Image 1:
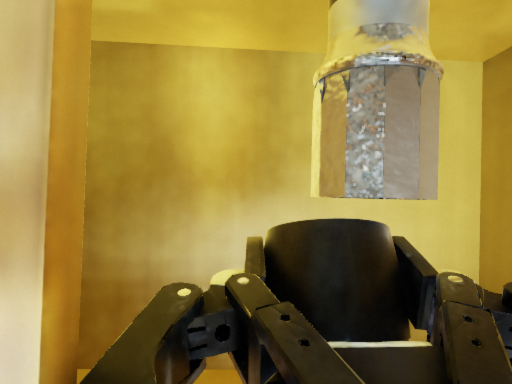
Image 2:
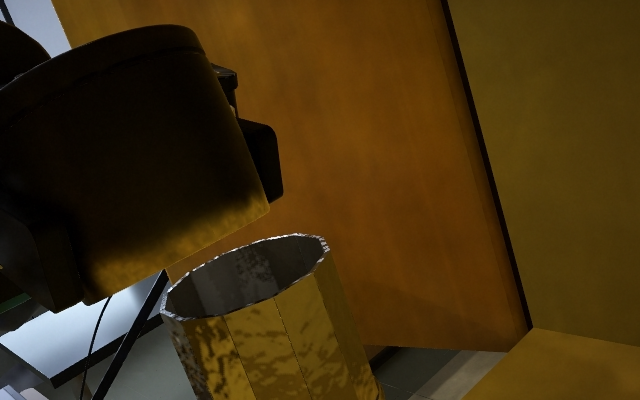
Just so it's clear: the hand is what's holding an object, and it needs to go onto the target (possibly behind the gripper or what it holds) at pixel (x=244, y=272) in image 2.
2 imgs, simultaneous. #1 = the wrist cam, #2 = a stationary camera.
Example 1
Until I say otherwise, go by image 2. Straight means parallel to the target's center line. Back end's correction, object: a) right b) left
a
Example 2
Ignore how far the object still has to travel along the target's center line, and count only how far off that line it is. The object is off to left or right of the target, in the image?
Left
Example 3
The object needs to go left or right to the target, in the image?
Right
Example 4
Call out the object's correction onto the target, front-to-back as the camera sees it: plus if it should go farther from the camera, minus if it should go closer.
+12.0 mm
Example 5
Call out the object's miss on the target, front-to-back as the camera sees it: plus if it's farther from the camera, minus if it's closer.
-12.0 mm
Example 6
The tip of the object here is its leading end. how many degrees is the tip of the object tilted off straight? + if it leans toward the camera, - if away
+14°
